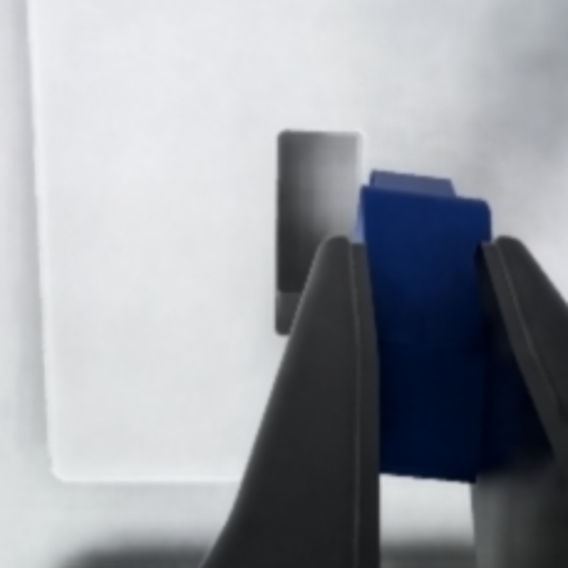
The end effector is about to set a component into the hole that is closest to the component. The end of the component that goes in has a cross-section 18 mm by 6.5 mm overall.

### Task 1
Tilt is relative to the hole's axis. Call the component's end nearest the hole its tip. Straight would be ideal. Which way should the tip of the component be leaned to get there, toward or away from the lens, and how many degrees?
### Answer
Toward the lens, 2°
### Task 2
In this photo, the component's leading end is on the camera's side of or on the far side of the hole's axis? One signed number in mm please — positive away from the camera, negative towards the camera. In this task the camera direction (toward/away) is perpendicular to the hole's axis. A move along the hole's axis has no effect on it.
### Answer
-0.5
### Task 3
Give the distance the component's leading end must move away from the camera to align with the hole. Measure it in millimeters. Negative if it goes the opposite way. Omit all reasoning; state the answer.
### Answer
0.5
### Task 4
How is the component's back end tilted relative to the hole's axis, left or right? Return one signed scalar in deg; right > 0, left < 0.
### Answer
0
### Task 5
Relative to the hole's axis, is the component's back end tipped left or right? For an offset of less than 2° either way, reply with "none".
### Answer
none
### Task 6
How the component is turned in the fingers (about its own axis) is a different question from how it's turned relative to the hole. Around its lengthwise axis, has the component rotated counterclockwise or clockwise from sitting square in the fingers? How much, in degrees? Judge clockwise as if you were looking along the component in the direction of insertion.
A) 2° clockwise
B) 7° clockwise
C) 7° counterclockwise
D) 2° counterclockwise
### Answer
B
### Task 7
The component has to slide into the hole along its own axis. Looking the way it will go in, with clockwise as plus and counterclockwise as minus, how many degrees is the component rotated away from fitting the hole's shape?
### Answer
+7°
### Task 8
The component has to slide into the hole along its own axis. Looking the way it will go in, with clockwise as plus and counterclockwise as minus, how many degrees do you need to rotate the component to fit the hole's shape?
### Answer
-7°
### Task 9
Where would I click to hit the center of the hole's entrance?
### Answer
(319, 235)
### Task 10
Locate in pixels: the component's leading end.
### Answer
(394, 280)
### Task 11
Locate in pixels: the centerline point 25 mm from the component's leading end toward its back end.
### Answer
(420, 406)
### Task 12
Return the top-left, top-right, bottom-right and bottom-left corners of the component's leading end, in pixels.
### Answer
(371, 169), (451, 179), (416, 385), (339, 377)
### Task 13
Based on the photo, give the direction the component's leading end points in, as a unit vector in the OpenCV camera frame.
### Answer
[-0.08, -0.31, 0.95]
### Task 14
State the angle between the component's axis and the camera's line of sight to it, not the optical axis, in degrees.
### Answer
20°
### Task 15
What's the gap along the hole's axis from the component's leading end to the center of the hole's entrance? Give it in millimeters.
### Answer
13.8 mm
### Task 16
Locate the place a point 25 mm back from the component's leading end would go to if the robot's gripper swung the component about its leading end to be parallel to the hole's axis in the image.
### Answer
(419, 419)
